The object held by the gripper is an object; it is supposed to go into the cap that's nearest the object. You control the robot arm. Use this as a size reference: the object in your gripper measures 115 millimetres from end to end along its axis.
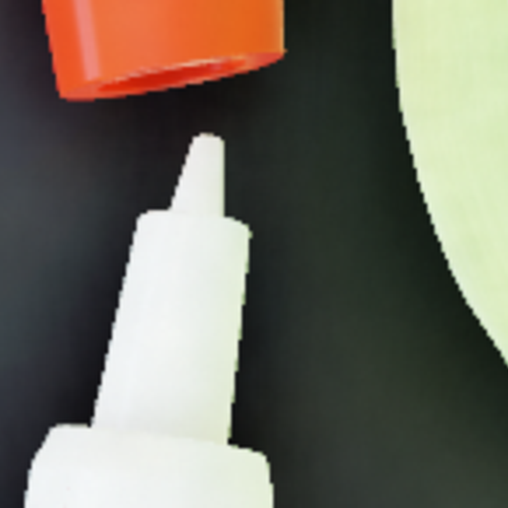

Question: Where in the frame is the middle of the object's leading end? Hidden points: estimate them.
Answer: (208, 137)
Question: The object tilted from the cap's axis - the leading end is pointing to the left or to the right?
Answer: right
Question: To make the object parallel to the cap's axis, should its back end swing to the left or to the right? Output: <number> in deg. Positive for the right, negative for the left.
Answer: 16
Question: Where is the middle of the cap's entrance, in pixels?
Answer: (170, 76)
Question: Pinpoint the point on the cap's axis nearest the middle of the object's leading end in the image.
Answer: (178, 142)
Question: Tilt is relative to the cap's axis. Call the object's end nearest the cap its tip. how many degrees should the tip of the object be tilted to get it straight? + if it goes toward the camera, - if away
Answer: +9°
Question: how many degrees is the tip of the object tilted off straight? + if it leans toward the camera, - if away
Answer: -9°
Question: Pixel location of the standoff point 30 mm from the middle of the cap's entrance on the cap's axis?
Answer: (217, 488)
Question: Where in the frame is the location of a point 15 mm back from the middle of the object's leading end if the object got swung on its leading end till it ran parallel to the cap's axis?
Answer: (231, 345)
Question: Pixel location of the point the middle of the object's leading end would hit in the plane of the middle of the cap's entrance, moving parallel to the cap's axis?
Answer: (201, 71)
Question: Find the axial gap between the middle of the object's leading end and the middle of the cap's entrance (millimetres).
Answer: 4.6
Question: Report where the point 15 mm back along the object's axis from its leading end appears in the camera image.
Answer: (174, 344)
